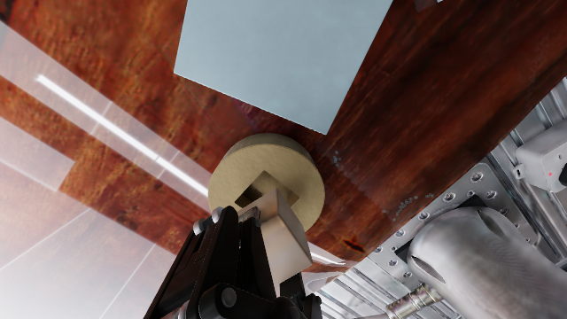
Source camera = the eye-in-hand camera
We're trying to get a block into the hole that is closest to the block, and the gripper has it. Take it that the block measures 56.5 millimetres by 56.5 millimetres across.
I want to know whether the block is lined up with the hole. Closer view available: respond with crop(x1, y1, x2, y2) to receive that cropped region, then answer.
crop(200, 150, 360, 310)
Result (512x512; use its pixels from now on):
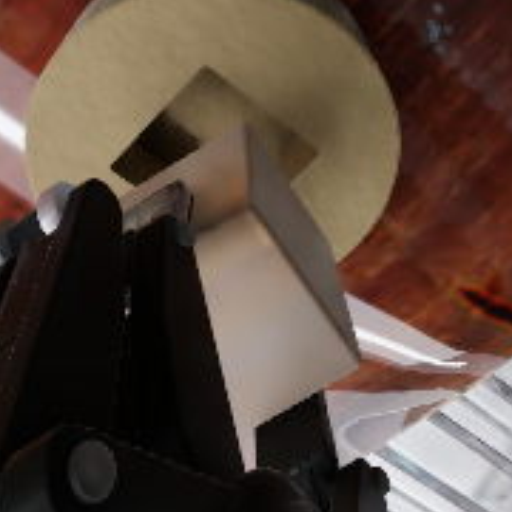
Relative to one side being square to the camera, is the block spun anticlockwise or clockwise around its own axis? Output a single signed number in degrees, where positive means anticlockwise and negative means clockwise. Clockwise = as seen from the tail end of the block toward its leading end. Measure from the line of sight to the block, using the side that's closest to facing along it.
+34
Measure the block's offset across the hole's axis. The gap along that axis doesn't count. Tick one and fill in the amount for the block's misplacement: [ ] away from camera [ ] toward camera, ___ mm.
Away from camera, 9 mm
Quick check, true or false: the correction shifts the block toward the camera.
True
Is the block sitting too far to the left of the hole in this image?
No
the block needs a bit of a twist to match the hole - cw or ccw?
ccw
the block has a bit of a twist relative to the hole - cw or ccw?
cw
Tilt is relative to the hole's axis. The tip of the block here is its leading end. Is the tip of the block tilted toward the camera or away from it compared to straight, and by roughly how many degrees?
Away from the camera, 9°
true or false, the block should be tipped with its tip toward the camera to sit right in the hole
true
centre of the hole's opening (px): [215, 160]
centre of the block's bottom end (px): [220, 224]
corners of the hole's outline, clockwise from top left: [205, 63], [321, 152], [223, 246], [107, 168]
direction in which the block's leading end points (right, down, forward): [-0.06, -0.22, 0.97]
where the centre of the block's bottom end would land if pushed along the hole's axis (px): [222, 180]
